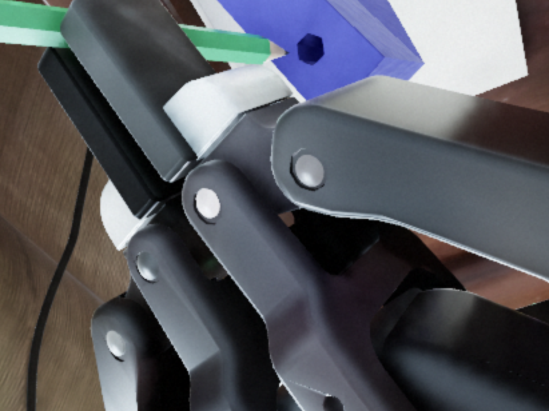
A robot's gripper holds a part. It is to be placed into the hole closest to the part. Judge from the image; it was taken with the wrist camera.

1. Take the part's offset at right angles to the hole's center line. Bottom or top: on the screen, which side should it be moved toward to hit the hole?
top
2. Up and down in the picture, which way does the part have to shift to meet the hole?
Up
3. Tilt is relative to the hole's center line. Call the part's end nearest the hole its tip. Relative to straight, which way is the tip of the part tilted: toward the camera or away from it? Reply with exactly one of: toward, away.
toward
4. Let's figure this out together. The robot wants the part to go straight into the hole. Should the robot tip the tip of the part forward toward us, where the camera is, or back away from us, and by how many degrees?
Back away from us, 8 degrees.
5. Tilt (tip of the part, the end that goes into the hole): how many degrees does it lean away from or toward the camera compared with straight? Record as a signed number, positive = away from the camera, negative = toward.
-8°
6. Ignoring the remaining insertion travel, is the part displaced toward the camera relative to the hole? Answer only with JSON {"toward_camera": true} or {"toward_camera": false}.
{"toward_camera": false}
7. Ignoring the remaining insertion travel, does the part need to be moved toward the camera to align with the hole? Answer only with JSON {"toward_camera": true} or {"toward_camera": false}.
{"toward_camera": true}
